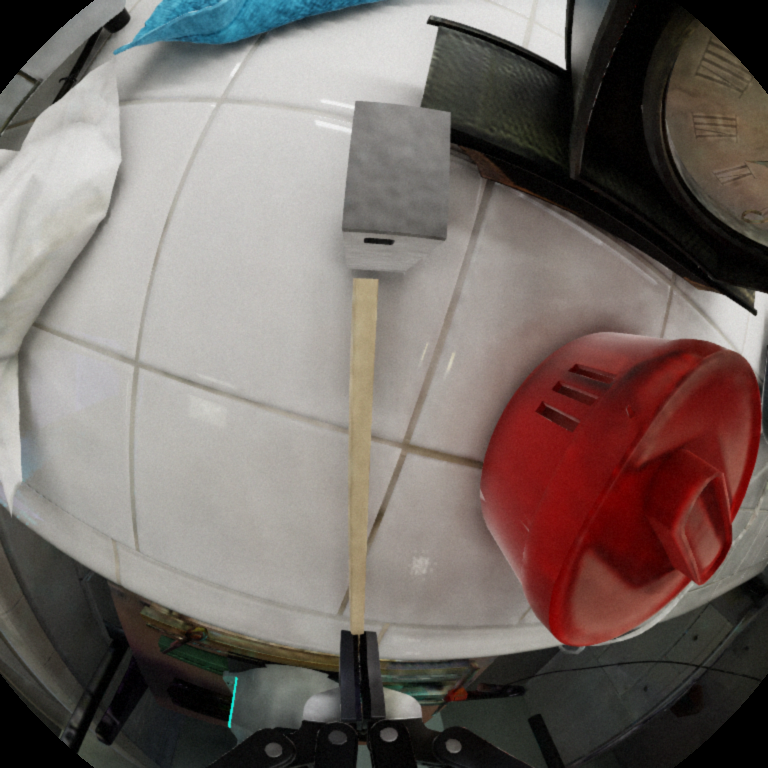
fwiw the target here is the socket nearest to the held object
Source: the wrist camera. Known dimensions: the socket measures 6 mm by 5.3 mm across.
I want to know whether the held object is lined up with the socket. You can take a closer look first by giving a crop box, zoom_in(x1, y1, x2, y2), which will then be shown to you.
zoom_in(230, 180, 480, 430)
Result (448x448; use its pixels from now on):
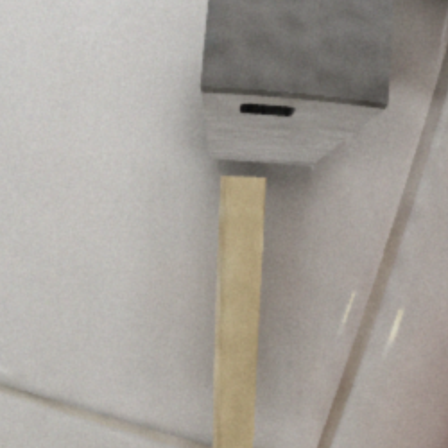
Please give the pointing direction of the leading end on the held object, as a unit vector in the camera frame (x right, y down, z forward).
[0.06, -0.94, -0.33]
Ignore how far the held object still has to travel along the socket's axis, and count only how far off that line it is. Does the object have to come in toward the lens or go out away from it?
out
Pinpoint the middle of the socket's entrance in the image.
(267, 110)
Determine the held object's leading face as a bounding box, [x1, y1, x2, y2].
[219, 175, 267, 178]
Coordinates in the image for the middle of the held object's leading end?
(243, 176)
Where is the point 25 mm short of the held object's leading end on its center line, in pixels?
(234, 397)
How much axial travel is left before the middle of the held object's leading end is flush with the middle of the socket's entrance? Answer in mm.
8.0 mm
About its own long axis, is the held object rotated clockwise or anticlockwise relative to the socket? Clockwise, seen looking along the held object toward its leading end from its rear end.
Clockwise
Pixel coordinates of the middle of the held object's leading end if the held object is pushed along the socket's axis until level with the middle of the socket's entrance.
(248, 103)
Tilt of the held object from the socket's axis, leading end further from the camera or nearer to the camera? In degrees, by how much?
Nearer, 7 degrees
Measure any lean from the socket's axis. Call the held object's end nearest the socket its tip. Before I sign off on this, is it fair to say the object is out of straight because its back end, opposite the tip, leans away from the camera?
Yes
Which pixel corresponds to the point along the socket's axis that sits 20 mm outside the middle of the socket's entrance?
(255, 287)
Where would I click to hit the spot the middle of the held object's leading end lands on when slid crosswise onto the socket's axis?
(262, 180)
